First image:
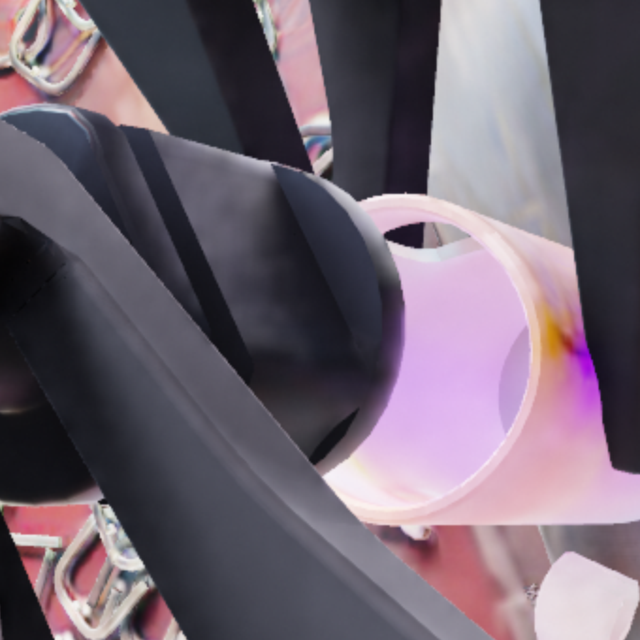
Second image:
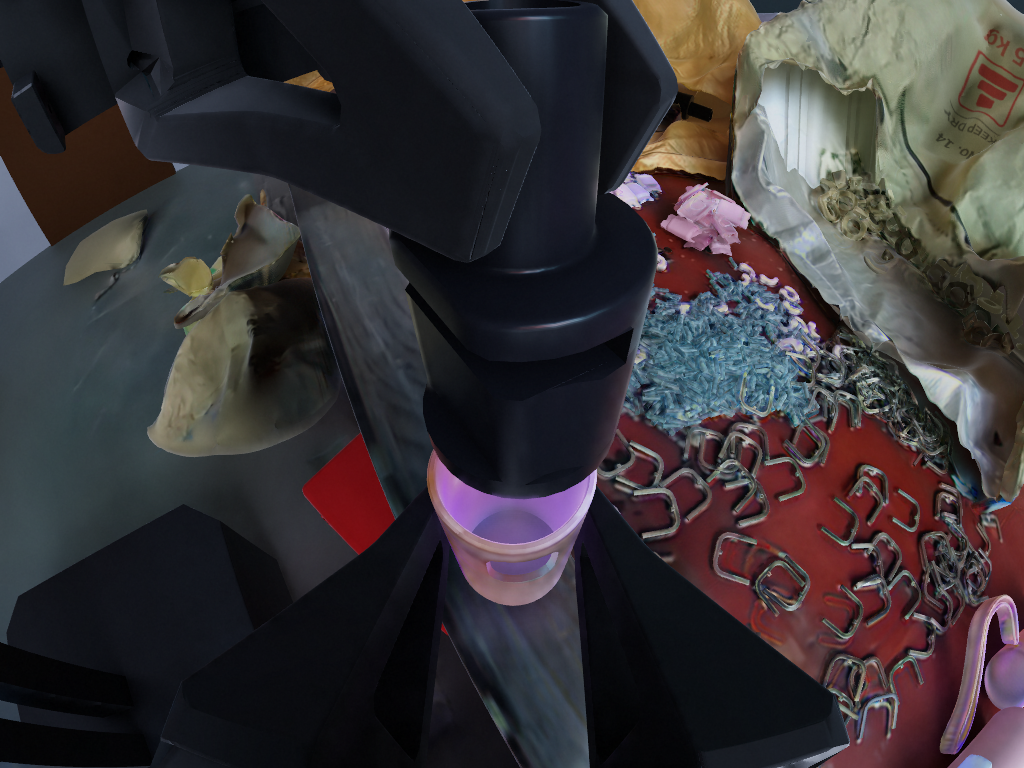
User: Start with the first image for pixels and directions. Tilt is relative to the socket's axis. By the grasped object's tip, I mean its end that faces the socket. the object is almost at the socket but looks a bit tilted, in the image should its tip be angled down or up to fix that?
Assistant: its tip should be angled down.

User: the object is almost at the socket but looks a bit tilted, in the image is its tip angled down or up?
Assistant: its tip is angled up.

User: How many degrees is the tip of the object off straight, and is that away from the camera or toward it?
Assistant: 2°, away from the camera

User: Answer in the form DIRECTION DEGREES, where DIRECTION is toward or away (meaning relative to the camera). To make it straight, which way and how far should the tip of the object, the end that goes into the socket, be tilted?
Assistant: toward 2

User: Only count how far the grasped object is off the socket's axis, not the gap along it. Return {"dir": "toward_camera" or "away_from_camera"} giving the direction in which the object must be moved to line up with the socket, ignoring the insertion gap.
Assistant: {"dir": "toward_camera"}

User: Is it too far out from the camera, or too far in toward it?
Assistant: Too far out from the camera, 1.6 mm.
